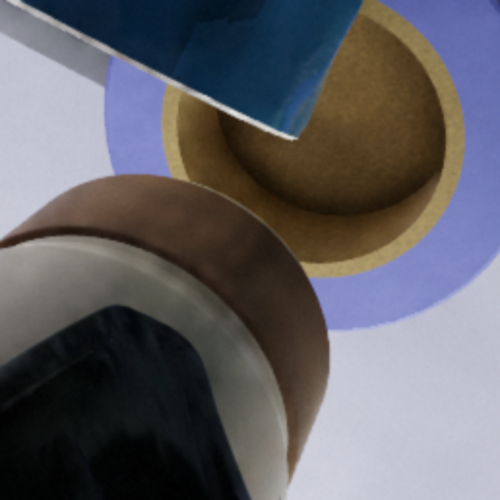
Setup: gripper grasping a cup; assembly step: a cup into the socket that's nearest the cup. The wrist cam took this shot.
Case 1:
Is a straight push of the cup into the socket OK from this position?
Not yet. Move the cup 5.4 mm to the right and 8.9 mm toward the top of the picture. Then guide it straight in.
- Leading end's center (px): (168, 324)
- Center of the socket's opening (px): (305, 140)
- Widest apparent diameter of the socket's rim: 273 px
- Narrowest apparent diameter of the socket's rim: 255 px
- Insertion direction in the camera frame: [0.38, -0.47, 0.80]
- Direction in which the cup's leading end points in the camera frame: [0.38, -0.44, 0.81]
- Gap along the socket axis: 86.1 mm
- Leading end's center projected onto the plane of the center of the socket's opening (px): (282, 169)
